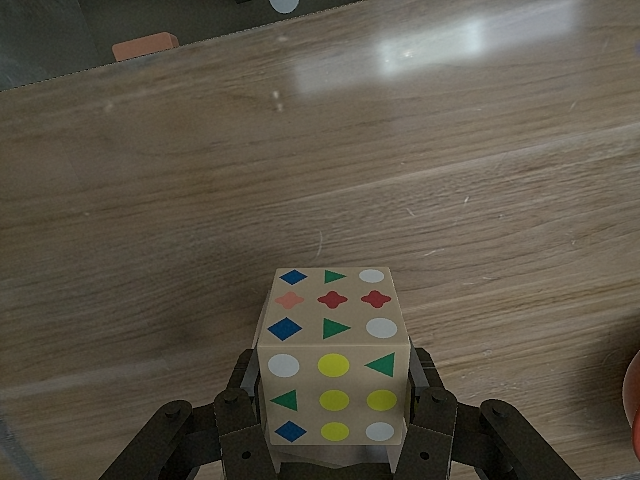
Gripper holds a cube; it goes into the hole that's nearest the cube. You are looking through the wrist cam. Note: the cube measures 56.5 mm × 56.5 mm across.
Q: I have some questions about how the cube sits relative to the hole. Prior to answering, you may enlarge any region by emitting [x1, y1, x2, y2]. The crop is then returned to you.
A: [170, 170, 480, 480]
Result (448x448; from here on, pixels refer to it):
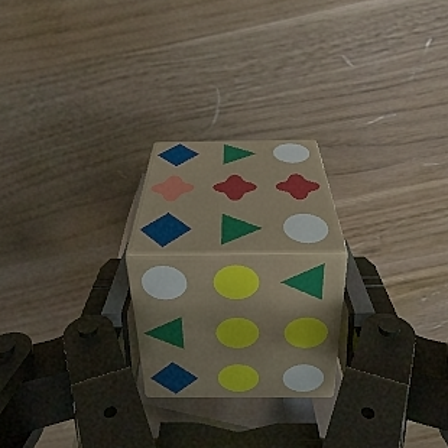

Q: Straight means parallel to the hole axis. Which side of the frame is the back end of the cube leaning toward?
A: Left

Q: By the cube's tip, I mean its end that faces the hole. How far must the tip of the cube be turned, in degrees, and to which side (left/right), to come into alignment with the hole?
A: 17 degrees, left

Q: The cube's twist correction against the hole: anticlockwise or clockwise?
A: The twist correction is anticlockwise.

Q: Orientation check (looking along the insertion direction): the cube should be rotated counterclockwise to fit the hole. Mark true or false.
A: True

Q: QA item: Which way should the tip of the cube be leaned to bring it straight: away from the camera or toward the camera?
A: The tip should be leaned 13° toward the camera.

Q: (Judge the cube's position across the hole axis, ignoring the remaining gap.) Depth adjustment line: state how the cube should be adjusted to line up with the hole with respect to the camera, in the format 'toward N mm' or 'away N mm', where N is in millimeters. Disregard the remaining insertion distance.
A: away 4 mm

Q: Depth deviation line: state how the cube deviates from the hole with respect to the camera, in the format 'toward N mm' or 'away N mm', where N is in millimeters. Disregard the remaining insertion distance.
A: toward 4 mm

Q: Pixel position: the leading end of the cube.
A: (237, 321)

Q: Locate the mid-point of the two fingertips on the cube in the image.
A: (236, 270)

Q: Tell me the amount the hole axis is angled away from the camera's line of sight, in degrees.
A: 48

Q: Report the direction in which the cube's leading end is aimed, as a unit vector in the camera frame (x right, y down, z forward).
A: [0.03, 0.90, 0.44]

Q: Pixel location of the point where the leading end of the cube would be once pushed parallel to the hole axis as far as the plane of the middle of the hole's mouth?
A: (223, 353)

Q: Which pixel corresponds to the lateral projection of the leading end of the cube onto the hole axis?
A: (240, 314)

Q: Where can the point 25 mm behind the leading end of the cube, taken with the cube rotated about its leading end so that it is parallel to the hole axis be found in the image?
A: (263, 265)
